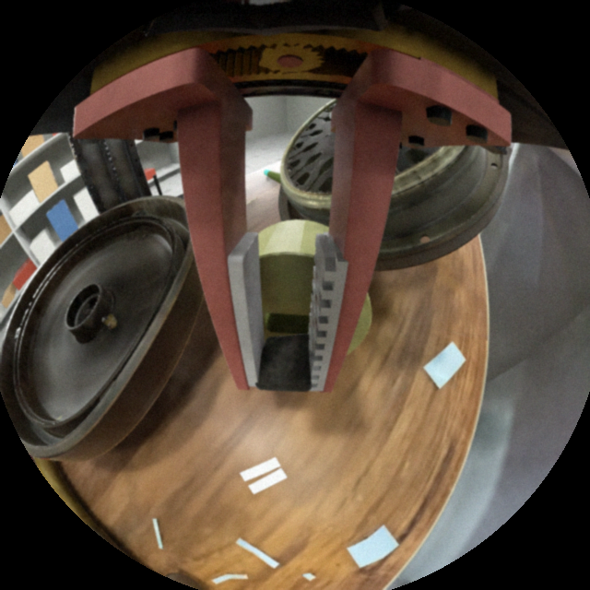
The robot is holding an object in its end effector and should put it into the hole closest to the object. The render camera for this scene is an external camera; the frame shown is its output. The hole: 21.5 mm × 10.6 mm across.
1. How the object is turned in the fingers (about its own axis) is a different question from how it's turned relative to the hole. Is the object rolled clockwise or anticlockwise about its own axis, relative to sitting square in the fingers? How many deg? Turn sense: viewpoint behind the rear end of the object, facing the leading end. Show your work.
Across its leading end, its midline runs from (267, 338) to (311, 337)
Square in the fingers, that would run from (266, 335) to (311, 339)
So it's rolled about 9° anticlockwise
Answer: 9 degrees anticlockwise
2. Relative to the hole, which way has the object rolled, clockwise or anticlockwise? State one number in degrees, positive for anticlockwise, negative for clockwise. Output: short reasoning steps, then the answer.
Across its leading end, its midline runs from (267, 338) to (311, 337)
Matched to the hole, that would run from (266, 335) to (311, 339)
So it's rolled about 8° anticlockwise
Answer: 8
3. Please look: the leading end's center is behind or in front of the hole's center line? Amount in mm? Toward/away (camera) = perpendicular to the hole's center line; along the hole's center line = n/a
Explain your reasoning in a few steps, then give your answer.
Leading end at (288, 337), hole at (292, 324)
Gap along the axis ≈ 8.2 mm
Pushed straight in, it lands at (291, 321)
Its miss has a component of 2.9 px toward the viewer
Scale that way ≈ 1.84 px/mm
Offset = 2.9 / 1.84 = 1.6 mm
Answer: 1.6 mm in front
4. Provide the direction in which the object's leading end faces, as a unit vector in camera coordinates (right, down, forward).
[0.08, -0.53, 0.84]
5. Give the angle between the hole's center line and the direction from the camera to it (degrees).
46
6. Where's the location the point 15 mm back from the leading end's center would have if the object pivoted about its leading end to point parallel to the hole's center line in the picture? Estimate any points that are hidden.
(283, 374)
